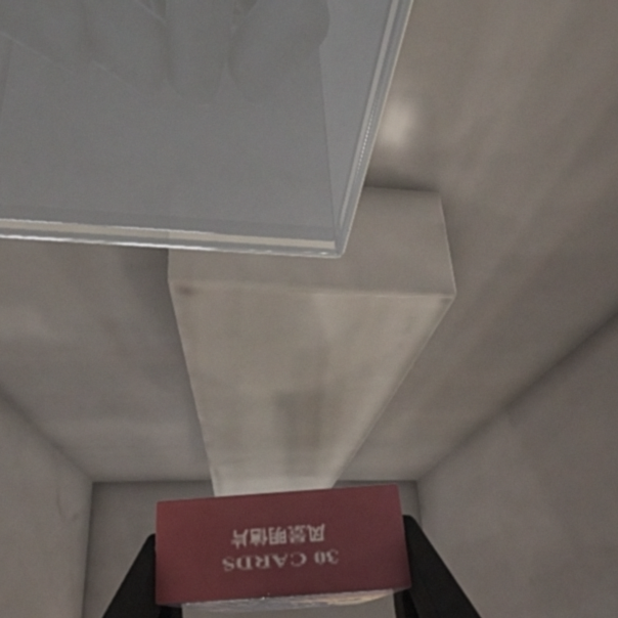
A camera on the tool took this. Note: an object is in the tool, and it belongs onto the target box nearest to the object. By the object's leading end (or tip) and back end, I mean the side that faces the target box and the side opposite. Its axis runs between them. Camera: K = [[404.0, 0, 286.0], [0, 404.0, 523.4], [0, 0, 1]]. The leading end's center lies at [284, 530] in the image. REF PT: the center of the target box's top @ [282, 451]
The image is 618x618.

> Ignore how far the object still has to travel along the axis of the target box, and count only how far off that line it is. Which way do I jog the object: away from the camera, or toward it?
away
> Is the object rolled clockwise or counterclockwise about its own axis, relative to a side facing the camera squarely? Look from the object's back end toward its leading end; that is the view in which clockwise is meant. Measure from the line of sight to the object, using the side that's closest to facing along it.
Counterclockwise
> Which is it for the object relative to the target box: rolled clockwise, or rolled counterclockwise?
Counterclockwise
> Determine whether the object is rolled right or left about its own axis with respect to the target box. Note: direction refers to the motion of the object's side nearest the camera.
Left
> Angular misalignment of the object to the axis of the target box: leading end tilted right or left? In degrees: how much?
Left, 1°
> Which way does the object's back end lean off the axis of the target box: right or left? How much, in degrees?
Right, 1°
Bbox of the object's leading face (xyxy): [154, 480, 398, 557]
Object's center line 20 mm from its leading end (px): [288, 594]
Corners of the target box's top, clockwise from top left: [164, 279], [462, 294], [321, 508], [217, 509]
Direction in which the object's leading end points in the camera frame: [-0.06, -0.97, 0.24]
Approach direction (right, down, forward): [-0.04, -0.97, 0.24]
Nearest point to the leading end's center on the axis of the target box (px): [286, 537]
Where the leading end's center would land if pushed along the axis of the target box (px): [280, 440]
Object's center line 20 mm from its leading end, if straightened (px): [286, 594]
